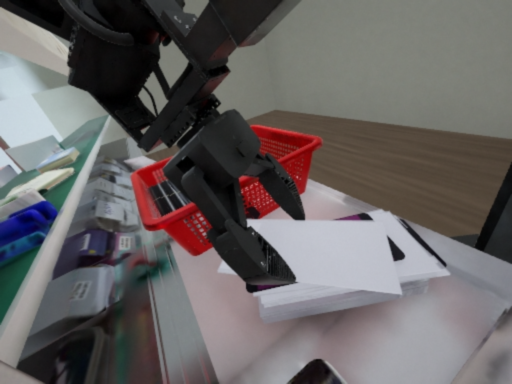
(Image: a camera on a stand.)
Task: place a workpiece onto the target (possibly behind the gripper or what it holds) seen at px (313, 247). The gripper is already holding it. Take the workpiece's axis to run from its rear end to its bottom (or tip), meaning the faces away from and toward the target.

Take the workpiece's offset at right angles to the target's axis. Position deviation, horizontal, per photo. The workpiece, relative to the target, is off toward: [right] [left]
Left

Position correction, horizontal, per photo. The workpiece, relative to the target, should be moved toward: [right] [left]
Right

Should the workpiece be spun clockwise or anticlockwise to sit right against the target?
anticlockwise

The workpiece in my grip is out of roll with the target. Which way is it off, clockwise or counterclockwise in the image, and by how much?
Clockwise, by 22°.

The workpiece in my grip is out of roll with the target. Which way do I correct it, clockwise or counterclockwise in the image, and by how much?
Counterclockwise, by 22°.
